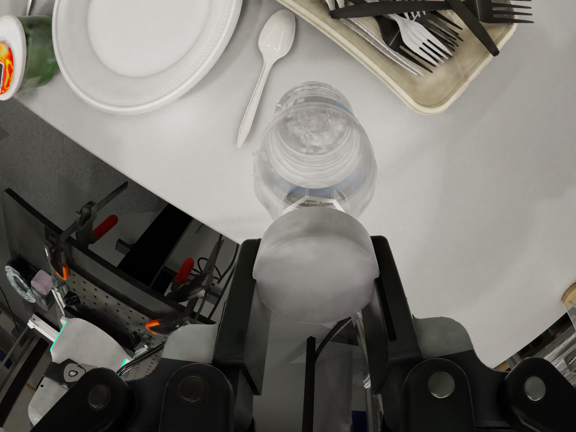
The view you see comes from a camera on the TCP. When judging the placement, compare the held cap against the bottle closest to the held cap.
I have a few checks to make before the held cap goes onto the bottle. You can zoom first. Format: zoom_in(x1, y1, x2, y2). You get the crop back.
zoom_in(210, 140, 420, 350)
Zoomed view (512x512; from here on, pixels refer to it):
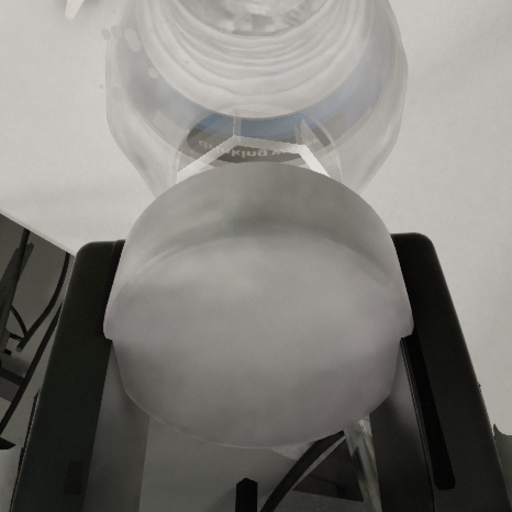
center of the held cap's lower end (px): (258, 278)
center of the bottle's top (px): (257, 213)
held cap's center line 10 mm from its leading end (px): (258, 343)
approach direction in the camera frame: [0.08, -0.51, 0.86]
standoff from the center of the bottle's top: 20.9 mm
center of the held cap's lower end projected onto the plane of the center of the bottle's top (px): (258, 180)
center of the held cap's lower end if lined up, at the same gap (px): (257, 315)

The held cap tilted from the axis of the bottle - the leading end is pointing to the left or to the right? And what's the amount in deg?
0°

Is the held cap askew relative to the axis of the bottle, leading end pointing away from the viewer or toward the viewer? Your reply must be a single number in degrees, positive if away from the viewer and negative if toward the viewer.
0

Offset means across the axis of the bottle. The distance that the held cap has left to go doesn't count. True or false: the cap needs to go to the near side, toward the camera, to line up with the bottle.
False
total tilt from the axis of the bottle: 0°
